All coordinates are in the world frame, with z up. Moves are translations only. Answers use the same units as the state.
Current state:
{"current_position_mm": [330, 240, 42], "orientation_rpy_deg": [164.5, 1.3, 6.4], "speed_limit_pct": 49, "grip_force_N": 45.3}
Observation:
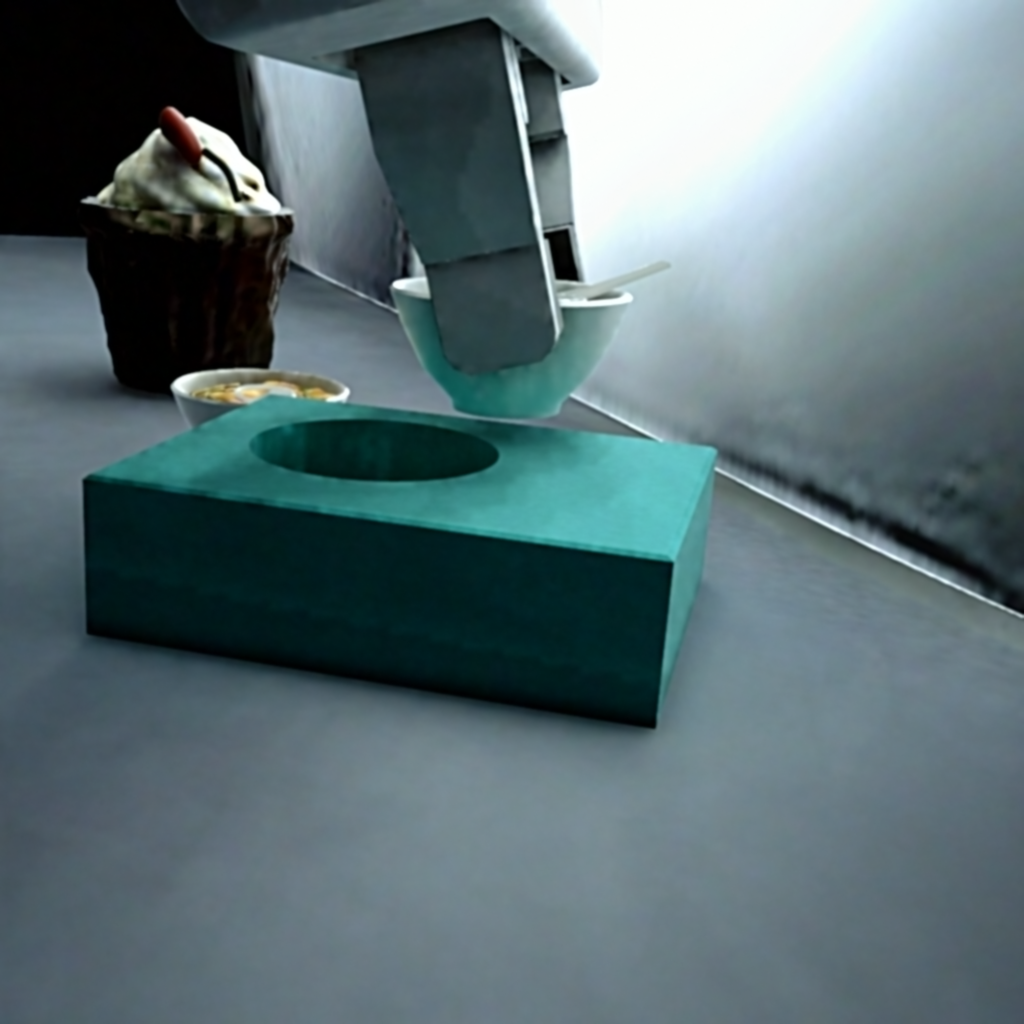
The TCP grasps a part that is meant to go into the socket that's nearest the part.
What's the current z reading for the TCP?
42
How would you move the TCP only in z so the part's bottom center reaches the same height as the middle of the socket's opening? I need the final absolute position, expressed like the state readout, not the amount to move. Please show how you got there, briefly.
Now at [330, 240, 42]
Move by [0, 0, -4]
x: 330 + 0 = 330
y: 240 + 0 = 240
z: 42 - 4 = 38
Answer: [330, 240, 38]
